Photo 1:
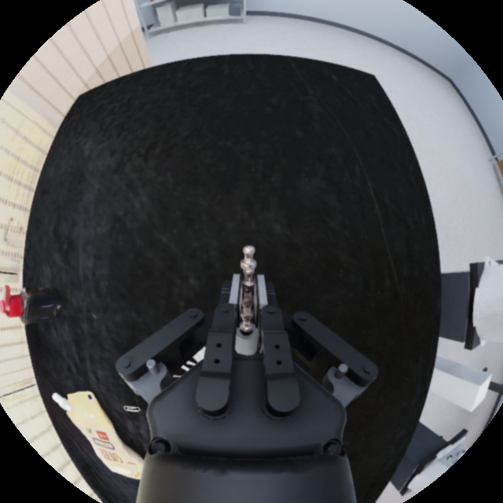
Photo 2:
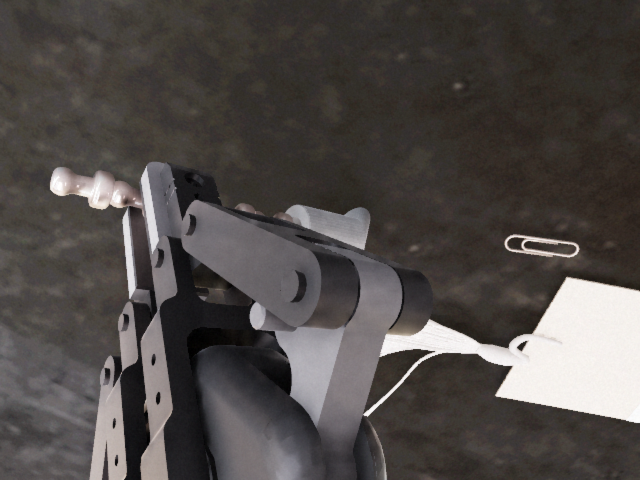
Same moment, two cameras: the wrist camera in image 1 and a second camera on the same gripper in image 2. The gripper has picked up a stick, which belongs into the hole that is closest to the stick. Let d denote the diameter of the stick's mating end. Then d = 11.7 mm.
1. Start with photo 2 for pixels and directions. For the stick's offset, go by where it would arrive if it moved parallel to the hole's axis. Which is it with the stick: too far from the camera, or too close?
Too far from the camera, 1.5 mm.
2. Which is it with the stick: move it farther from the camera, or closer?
Move it closer to the camera, 1.5 mm.
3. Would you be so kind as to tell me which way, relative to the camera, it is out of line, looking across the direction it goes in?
Away from the camera
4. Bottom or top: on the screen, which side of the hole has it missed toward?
top
